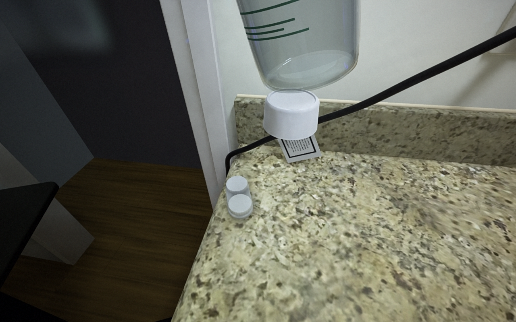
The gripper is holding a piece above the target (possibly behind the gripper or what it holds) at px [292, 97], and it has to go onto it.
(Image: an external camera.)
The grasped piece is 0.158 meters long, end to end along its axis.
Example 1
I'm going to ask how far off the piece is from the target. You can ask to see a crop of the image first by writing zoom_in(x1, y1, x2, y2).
zoom_in(250, 0, 420, 170)
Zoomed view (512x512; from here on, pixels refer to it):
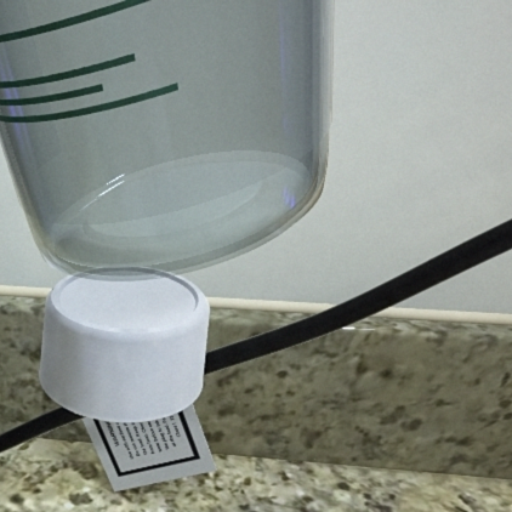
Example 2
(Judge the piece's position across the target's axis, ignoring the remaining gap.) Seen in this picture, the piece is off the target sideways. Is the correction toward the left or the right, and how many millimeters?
Toward the left, 7.5 mm
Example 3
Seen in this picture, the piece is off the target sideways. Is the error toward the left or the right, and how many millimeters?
Toward the right, 7.5 mm
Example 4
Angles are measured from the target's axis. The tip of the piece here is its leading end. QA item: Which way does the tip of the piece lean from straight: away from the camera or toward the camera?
The tip leans 3° away from the camera.
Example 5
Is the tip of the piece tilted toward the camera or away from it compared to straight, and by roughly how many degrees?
Away from the camera, 3°
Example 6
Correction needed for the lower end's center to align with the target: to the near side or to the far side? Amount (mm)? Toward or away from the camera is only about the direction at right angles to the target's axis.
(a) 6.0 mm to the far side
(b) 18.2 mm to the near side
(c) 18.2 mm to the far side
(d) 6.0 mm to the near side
d
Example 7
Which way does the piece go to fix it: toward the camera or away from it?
Toward the camera, 6.0 mm.
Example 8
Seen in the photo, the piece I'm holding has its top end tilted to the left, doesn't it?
Yes
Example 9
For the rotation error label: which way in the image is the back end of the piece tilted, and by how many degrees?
Left, 15°
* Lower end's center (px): (173,216)
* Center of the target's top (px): (127,295)
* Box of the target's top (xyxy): [48, 263, 208, 333]
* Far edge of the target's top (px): (132,263)
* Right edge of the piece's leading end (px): (322,183)
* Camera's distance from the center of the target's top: 14.4 cm
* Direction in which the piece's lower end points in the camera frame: [0.29, 0.72, 0.64]
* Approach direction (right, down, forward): [0.02, 0.75, 0.66]
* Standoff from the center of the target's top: 14.4 mm
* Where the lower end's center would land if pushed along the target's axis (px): (164,285)
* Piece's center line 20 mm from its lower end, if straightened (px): (188,101)
